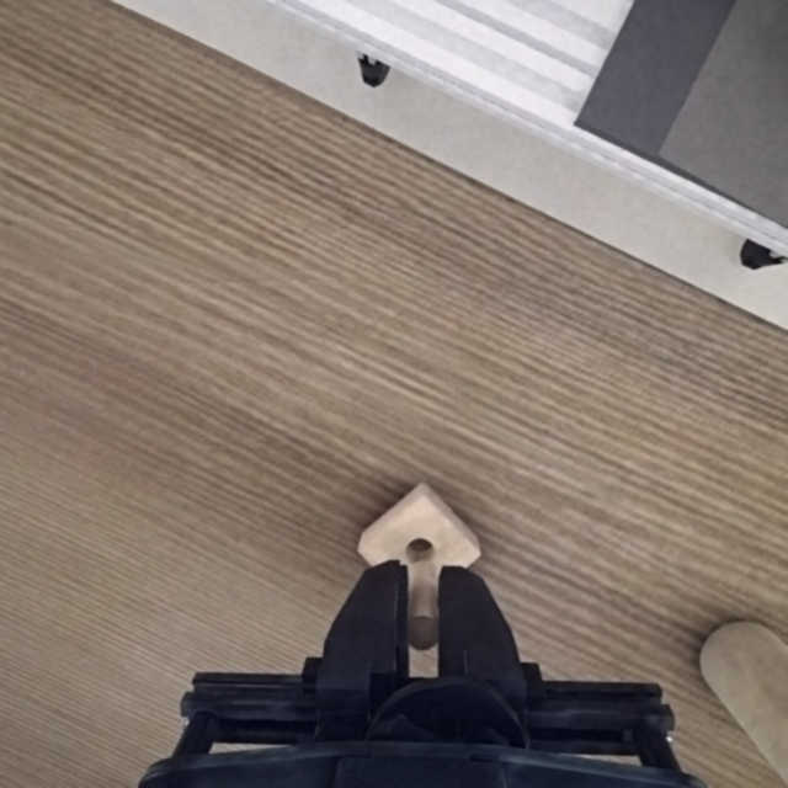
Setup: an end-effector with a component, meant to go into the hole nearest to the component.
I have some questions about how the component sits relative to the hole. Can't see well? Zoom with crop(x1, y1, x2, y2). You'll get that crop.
crop(350, 510, 480, 640)
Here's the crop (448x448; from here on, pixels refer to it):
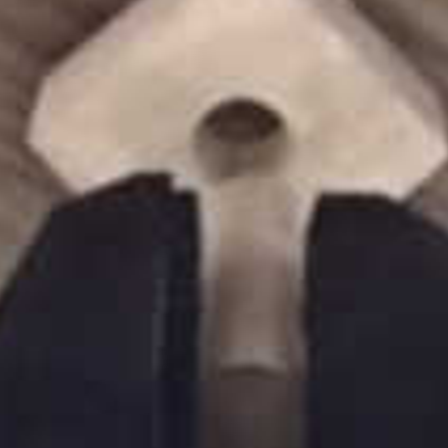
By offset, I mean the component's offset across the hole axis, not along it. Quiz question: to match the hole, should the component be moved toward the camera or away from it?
Toward it
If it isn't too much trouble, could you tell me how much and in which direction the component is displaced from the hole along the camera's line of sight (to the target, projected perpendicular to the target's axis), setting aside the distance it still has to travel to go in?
3.1 mm away from the camera
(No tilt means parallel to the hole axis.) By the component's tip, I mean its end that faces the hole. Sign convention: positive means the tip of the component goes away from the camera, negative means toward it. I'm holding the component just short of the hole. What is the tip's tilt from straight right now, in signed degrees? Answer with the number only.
5
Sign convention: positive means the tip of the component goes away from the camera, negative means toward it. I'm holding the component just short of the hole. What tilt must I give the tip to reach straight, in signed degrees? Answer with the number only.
-5
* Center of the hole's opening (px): [242, 149]
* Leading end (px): [257, 217]
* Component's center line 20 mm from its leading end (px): [254, 293]
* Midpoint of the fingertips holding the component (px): [254, 301]
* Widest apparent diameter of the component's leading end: 96 px
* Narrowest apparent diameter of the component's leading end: 94 px
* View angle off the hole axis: 21°
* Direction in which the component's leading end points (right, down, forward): [0.06, -0.03, 1.00]
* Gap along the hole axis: 9.1 mm
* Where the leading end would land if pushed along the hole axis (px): [257, 180]
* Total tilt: 5°
